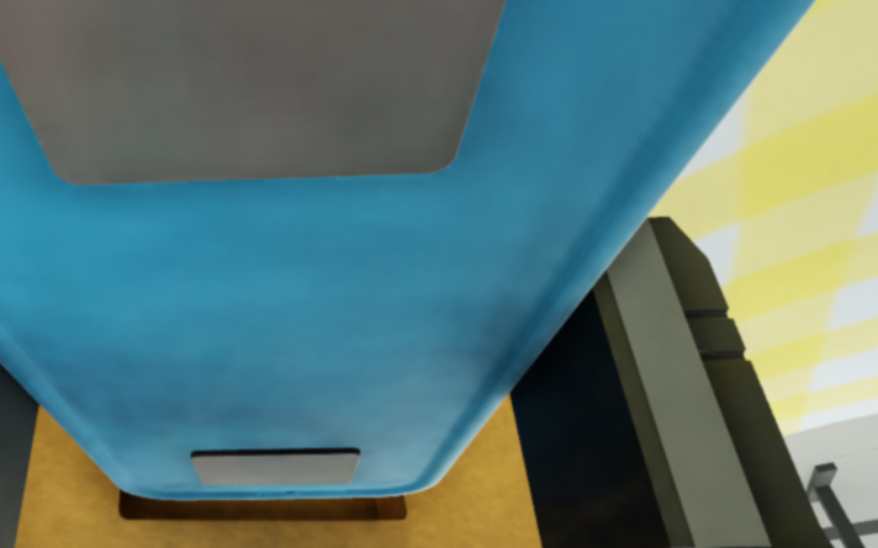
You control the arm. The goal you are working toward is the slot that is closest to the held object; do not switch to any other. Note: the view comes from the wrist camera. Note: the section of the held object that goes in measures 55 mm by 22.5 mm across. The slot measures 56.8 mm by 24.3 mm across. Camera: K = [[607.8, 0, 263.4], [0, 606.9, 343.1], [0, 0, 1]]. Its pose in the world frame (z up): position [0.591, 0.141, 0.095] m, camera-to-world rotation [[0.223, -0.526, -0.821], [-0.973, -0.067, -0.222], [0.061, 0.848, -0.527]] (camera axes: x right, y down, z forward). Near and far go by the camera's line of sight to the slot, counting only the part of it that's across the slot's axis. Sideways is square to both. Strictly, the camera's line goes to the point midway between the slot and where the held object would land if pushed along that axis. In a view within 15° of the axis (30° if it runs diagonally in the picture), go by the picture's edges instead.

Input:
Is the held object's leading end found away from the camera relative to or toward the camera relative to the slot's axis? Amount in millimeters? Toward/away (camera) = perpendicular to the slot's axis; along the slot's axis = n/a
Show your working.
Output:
Leading end at [277, 442], slot at [267, 459]
Gap along the axis ≈ 8.2 mm
Pushed straight in, it lands at [267, 458]
Its miss has a component of 1.8 px away from the camera
Scale that way ≈ 4.56 px/mm
Offset = 1.8 / 4.56 = 0.4 mm
Final answer: Away, 0.4 mm
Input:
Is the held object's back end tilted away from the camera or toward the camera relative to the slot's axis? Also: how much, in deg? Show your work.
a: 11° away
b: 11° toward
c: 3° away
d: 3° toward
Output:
Leading end at [277, 442]
50 mm back along its center line: [268, 300]
If it were straight, that would be at [376, 281]
The difference has a component of 61.2 px toward the camera
At about 6.3 px/mm, that's 61.2 / 6.3 = 9.7 mm
Its back end leans asin(9.7 / 50) = 11° that way, so its leading end points away from the camera
Final answer: b
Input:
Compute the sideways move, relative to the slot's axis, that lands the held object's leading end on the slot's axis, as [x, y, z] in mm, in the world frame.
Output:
[0.0, 0.1, 0.4]
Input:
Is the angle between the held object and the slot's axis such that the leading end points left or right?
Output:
Right
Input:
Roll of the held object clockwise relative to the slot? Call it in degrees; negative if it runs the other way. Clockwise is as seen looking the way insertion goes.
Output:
3
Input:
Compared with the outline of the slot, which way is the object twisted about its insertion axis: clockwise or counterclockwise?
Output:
It's twisted clockwise.
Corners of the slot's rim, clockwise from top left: [126, 399], [388, 411], [408, 520], [118, 520]
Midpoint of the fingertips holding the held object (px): [266, 247]
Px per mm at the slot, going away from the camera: 4.6
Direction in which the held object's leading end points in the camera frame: [0.04, 0.48, 0.88]
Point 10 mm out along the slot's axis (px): [279, 440]
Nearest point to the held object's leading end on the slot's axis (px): [276, 444]
